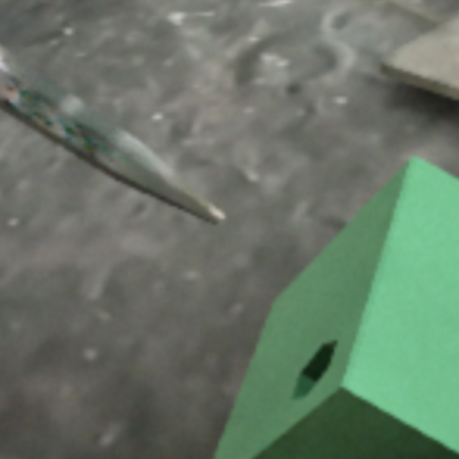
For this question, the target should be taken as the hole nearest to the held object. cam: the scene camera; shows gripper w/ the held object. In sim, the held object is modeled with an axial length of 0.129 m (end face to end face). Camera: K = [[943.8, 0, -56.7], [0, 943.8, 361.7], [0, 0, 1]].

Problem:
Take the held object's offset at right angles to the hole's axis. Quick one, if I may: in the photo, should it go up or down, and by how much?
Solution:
Down, 8.8 mm

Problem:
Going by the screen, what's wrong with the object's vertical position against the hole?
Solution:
It's high

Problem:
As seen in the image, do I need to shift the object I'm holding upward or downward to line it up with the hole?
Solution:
downward

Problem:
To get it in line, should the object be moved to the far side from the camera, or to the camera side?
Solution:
To the camera side, 3.3 mm.

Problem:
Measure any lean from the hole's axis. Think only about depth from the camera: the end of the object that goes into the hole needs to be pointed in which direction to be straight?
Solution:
Away from the camera

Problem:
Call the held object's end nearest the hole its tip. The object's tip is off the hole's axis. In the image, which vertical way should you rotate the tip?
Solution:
Up

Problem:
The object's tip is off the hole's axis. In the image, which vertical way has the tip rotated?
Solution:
Down
